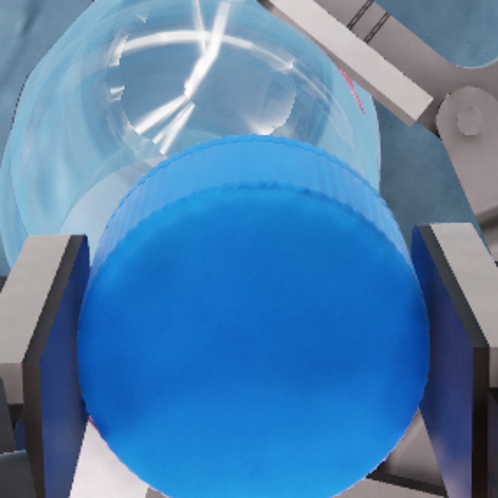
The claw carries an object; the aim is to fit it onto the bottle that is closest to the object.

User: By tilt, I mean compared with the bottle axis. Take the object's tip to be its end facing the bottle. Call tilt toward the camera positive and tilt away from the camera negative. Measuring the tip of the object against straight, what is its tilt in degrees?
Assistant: +5.1°

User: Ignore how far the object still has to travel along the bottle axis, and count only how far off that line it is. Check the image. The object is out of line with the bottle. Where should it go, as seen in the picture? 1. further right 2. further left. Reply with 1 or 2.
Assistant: 2

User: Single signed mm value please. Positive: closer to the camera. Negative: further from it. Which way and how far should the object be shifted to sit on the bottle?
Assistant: -1
